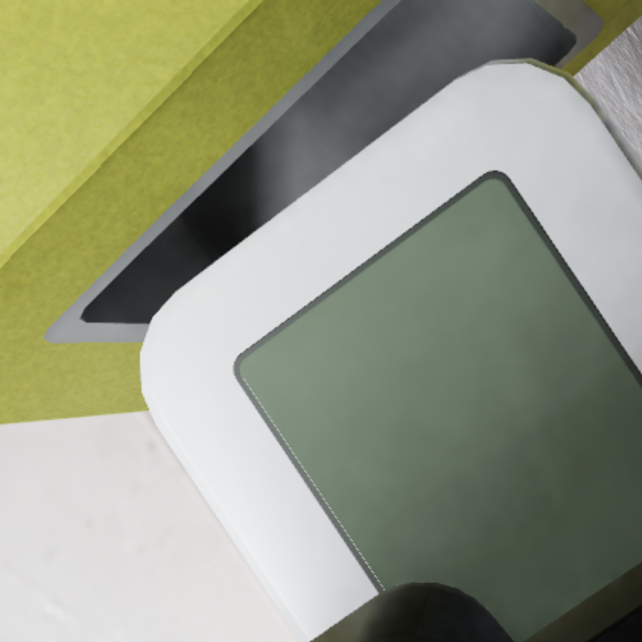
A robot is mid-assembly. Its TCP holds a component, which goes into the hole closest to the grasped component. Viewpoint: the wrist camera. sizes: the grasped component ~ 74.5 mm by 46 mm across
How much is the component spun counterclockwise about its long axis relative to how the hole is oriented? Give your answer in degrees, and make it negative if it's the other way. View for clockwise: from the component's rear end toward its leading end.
-7
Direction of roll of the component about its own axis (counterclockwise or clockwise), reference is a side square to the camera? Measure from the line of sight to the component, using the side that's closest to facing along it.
Counterclockwise
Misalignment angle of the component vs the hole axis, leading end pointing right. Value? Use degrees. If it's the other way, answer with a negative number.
2
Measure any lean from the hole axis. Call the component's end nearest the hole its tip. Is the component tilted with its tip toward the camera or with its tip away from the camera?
It's tilted 4° with its tip toward the camera.
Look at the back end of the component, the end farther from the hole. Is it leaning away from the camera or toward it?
Away
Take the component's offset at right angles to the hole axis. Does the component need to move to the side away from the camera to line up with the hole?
No
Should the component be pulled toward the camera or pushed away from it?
pulled
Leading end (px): (370, 206)
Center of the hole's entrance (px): (345, 170)
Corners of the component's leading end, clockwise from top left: (134, 314), (488, 45), (560, 119), (284, 324)
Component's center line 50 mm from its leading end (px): (554, 481)
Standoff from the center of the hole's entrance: 6 mm
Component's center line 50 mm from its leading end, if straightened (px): (562, 474)
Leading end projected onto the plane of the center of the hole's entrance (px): (345, 173)
